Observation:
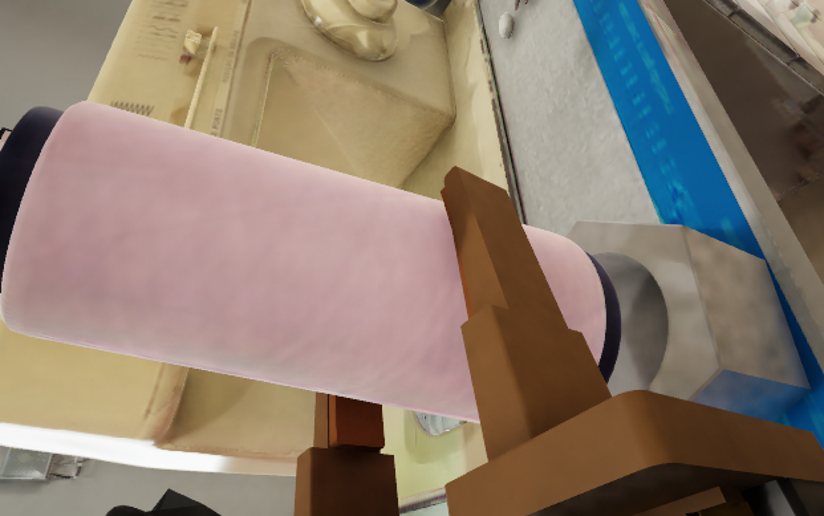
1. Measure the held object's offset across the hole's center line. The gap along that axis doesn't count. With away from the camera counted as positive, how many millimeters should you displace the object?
14.9 mm
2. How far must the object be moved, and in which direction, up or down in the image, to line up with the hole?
4.0 mm up
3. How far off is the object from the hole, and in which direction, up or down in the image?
4.0 mm down
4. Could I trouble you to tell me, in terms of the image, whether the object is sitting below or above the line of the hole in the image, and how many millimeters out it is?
Below, 4.0 mm
